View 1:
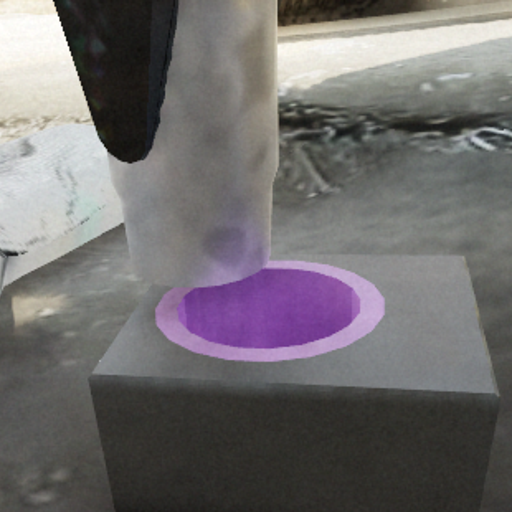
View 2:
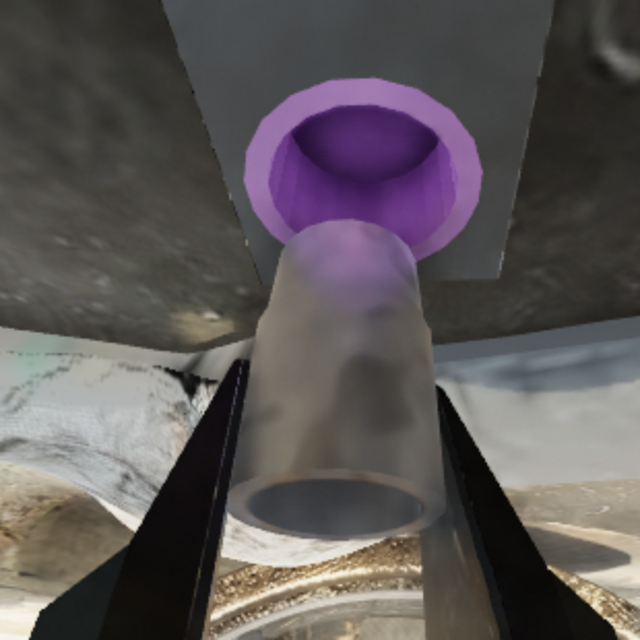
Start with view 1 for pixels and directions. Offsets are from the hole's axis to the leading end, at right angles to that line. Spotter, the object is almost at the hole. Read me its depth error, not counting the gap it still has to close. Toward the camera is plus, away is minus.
-5.8 mm

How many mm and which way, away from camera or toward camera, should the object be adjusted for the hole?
5.8 mm toward the camera.

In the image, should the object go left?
No

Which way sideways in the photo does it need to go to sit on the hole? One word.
right

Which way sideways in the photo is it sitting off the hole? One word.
left
